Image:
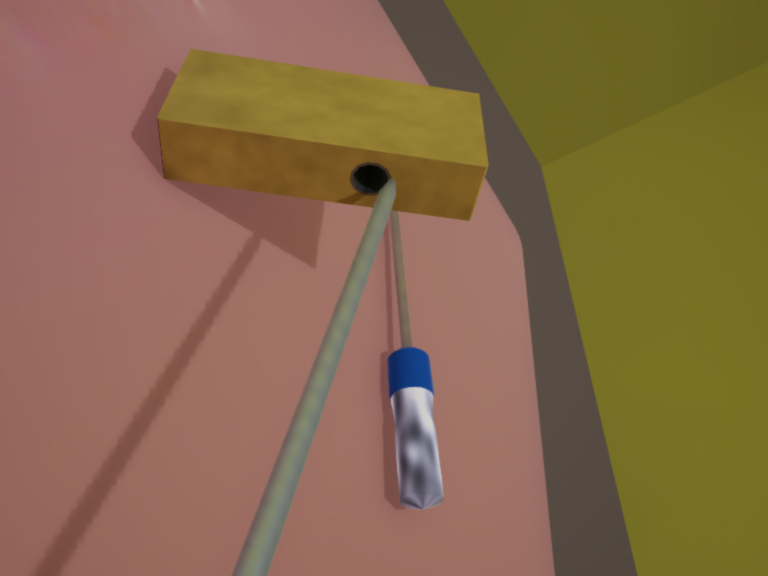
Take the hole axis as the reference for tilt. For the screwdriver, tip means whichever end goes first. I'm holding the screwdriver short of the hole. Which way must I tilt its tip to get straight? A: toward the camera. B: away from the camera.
A
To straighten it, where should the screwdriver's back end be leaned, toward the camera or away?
It should be leaned away from the camera.
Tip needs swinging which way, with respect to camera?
Toward the camera.
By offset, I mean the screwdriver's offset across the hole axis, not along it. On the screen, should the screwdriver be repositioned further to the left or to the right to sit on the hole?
It should be repositioned further to the left.
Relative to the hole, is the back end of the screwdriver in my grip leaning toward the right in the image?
No
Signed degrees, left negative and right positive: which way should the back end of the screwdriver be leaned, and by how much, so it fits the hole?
+8°
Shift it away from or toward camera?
Away
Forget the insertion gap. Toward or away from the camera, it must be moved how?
Away from the camera
